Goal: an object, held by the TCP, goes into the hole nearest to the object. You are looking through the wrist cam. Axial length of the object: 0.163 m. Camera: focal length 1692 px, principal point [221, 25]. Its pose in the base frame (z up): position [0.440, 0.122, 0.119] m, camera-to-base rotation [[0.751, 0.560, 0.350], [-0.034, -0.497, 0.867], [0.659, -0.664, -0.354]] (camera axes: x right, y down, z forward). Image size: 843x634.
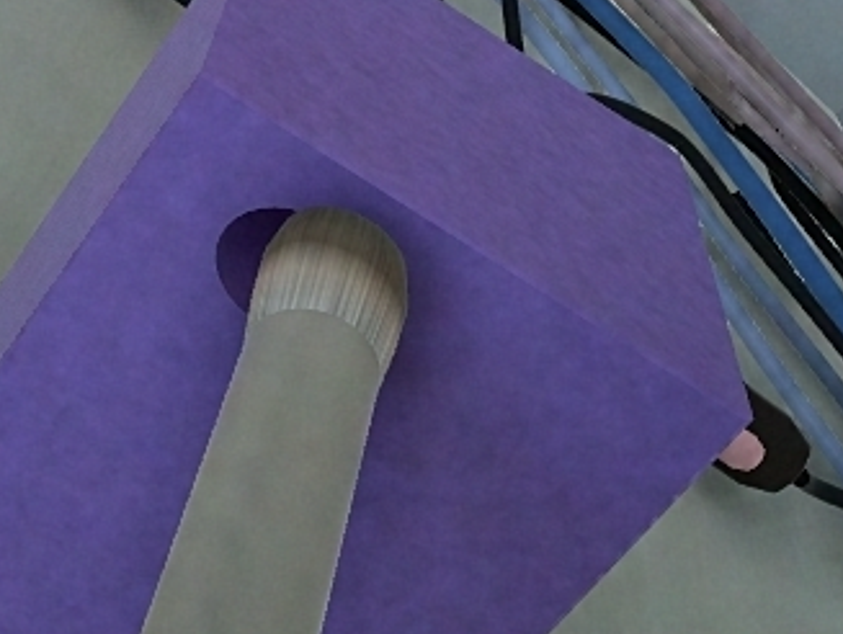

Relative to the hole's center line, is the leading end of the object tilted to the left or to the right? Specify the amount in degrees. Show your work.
Leading end at [347, 241]
30 mm back along its center line: [250, 571]
If it were straight, that would be at [310, 522]
The difference has a component of 52.3 px to the left
At about 19.34 px/mm, that's 52.3 / 19.34 = 2.7 mm
Its tail end leans asin(2.7 / 30) = 5° that way, so its leading end points to the right
Final answer: 5° right
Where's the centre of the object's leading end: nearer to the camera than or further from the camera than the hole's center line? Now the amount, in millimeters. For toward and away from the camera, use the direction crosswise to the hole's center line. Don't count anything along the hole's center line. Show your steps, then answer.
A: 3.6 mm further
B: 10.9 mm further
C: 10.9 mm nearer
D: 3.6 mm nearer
Leading end at [347, 241], hole at [289, 272]
Gap along the axis ≈ 0.9 mm
Pushed straight in, it lands at [348, 235]
Its miss has a component of 45.9 px nearer to the camera
Scale that way ≈ 12.81 px/mm
Offset = 45.9 / 12.81 = 3.6 mm
Final answer: D
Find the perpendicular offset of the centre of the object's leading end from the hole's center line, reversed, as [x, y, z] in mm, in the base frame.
[-0.8, 0.2, -5.0]
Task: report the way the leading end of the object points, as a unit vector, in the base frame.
[0.21, 0.96, 0.16]
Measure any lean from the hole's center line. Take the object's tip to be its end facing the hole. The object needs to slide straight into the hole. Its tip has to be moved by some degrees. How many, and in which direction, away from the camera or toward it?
8 degrees, away from the camera.
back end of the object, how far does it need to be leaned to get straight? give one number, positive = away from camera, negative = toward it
-8°
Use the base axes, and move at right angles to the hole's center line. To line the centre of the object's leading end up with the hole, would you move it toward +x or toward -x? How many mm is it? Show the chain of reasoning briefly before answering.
Move to the right ≈ -3.5 mm, along [0.80, -0.18, 0.57]
Move further from the camera ≈ 3.6 mm, along [0.56, -0.13, -0.82]
x: -3.5 × 0.8 + 3.6 × 0.56 = -0.8 mm
Final answer: 0.8 mm -x
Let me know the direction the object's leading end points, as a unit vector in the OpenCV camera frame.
[0.23, -0.47, 0.85]
